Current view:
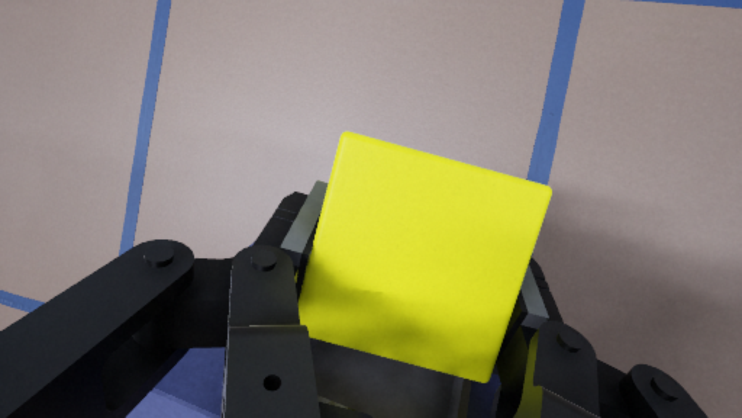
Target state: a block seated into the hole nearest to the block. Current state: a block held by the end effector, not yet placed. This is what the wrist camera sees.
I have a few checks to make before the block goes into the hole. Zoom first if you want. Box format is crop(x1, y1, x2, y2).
crop(130, 8, 540, 418)
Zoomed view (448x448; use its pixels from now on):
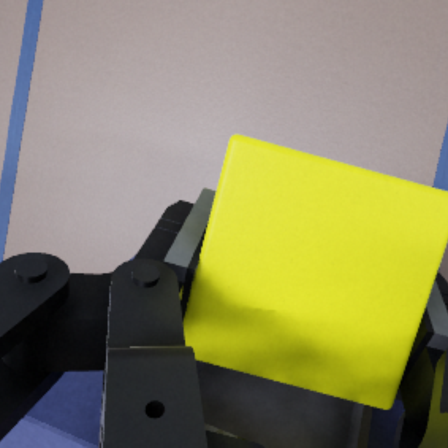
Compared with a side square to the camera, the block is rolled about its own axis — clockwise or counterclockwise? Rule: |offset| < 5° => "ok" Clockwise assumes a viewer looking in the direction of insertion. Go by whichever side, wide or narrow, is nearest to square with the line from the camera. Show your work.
Across its leading end, its midline runs from [193, 315] to [367, 361]
Square to the camera, that would run from [196, 311] to [369, 366]
So it's rolled about 8° counterclockwise
=> Counterclockwise
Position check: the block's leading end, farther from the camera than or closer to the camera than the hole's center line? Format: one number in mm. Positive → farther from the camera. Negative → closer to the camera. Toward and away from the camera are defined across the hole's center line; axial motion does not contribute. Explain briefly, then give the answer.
Leading end at [281, 338], hole at [274, 357]
Gap along the axis ≈ 13.2 mm
Pushed straight in, it lands at [274, 372]
Its miss has a component of 14.3 px closer to the camera
Scale that way ≈ 2.63 px/mm
Offset = 14.3 / 2.63 = 5.4 mm
=> -5.4
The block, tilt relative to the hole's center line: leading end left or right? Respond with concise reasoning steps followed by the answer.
Leading end at [281, 338]
30 mm back along its center line: [311, 233]
If it were straight, that would be at [298, 246]
The difference has a component of 11.1 px right
At about 4.0 px/mm, that's 11.1 / 4.0 = 2.8 mm
Its rear end leans asin(2.8 / 30) = 5° that way, so its leading end points left
=> Left
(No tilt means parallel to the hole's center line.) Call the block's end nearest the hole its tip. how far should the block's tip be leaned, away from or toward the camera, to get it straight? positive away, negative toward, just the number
+22°
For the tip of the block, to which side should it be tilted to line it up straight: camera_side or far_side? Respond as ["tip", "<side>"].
["tip", "far_side"]
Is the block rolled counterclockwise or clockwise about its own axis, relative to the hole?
Counterclockwise
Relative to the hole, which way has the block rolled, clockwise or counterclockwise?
Counterclockwise
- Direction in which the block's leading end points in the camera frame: [-0.26, 0.96, 0.14]
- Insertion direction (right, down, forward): [-0.12, 0.87, 0.49]
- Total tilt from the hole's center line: 22°
